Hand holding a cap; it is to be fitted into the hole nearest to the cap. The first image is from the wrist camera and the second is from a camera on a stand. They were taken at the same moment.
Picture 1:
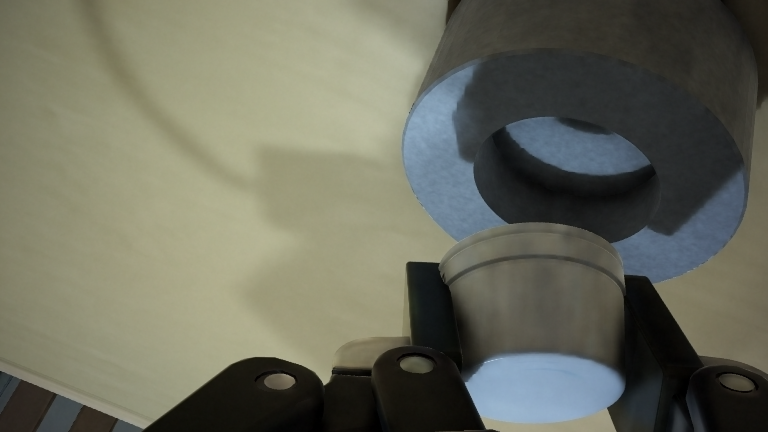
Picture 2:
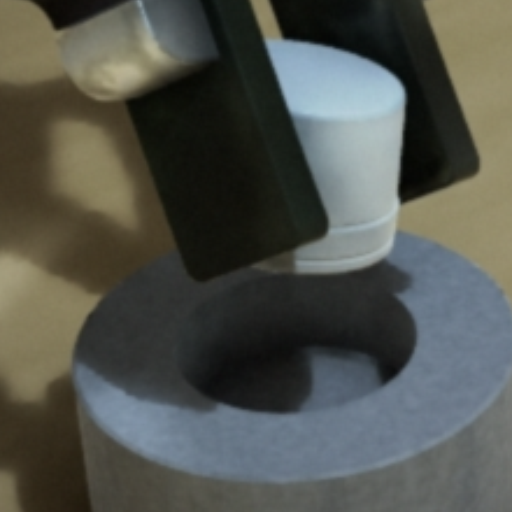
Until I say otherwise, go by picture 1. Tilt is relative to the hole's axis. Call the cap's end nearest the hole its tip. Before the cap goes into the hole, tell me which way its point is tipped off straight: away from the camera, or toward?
Toward
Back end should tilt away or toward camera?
toward
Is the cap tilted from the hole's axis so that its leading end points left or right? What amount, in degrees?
15.3° left
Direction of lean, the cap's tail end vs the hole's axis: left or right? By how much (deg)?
15.3° right
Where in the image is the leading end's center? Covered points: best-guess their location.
(529, 271)
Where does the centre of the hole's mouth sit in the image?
(564, 186)
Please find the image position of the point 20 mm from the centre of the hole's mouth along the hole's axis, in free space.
(543, 266)
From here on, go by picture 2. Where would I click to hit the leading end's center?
(278, 226)
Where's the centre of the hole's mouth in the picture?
(295, 339)
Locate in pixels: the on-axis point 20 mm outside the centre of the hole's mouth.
(285, 226)
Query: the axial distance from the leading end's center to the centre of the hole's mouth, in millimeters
21
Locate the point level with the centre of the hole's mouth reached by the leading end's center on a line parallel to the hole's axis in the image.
(289, 349)
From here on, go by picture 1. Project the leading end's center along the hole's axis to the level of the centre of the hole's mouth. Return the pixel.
(552, 185)
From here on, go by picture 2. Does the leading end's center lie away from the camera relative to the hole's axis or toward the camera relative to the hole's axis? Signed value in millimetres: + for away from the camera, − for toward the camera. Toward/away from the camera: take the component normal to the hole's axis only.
-2
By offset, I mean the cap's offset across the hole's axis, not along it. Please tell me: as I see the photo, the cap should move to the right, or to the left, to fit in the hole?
To the right
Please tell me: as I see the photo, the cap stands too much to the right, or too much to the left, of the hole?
Too much to the left
